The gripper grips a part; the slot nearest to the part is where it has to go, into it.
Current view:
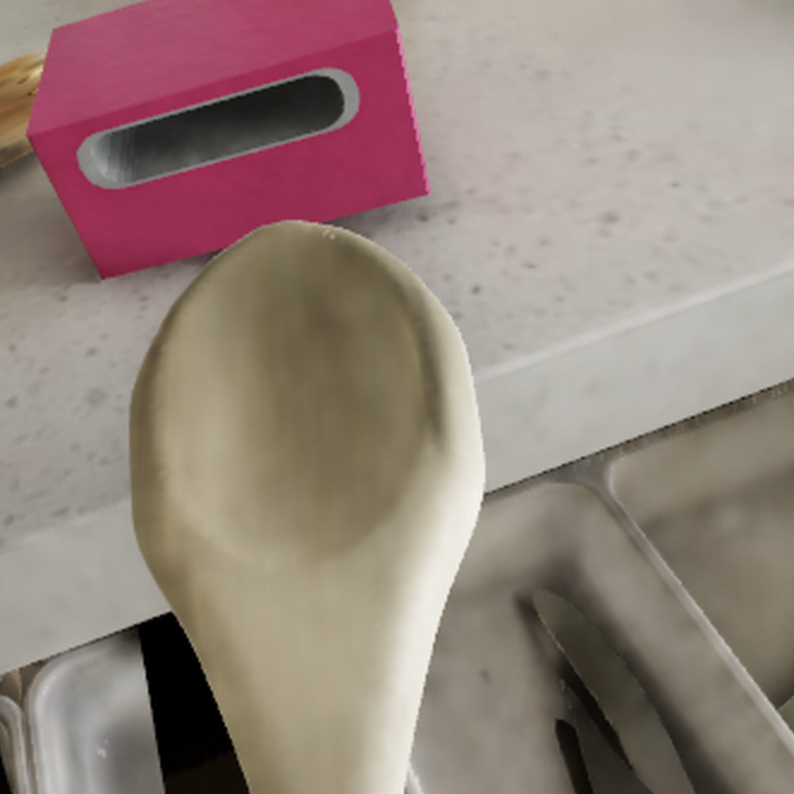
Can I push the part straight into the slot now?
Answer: No. Tilt the part's rear end 11 degrees toward the viewer, pivoting on its leading end. Move the part 10.7 mm to the left and 3.1 mm away from the viewer. Then slide it straight in.
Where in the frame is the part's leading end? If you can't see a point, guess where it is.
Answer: (278, 230)
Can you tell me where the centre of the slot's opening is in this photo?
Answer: (216, 131)
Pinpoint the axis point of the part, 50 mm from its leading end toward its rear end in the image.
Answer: (302, 478)
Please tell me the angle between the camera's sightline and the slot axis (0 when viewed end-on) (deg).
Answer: 30 degrees
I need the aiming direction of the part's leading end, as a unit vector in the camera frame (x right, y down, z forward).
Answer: [-0.07, -0.82, 0.56]
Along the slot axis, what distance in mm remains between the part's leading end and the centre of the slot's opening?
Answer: 41.2 mm
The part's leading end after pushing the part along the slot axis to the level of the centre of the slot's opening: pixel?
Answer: (266, 115)
